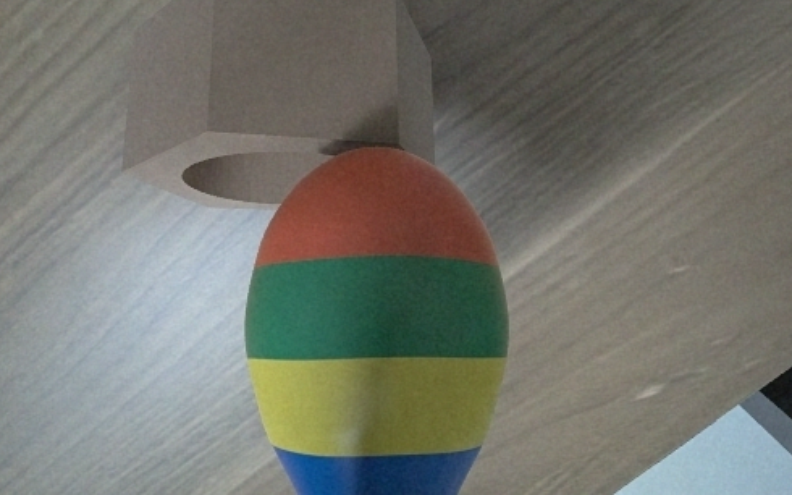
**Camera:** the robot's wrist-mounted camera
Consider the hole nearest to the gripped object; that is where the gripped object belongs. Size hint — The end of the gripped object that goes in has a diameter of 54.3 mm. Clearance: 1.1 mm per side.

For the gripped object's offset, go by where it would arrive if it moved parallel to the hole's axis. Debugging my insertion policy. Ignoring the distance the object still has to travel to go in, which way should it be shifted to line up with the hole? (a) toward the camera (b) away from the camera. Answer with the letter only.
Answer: b
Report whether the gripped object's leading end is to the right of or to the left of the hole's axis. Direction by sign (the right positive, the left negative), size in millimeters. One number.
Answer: 22.5
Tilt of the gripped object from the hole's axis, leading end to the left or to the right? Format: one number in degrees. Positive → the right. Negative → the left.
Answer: 0
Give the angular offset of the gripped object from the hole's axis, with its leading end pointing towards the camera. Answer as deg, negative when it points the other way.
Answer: -1
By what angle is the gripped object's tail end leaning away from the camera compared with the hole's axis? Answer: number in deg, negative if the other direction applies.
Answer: -1
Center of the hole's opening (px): (287, 181)
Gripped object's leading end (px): (375, 151)
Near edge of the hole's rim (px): (280, 151)
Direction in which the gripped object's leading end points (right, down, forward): [-0.01, -0.96, 0.29]
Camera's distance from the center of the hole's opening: 18.9 cm
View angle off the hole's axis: 75°
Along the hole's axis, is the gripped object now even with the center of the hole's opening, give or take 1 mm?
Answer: Yes
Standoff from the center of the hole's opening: 0.4 mm
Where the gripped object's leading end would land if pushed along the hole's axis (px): (375, 149)
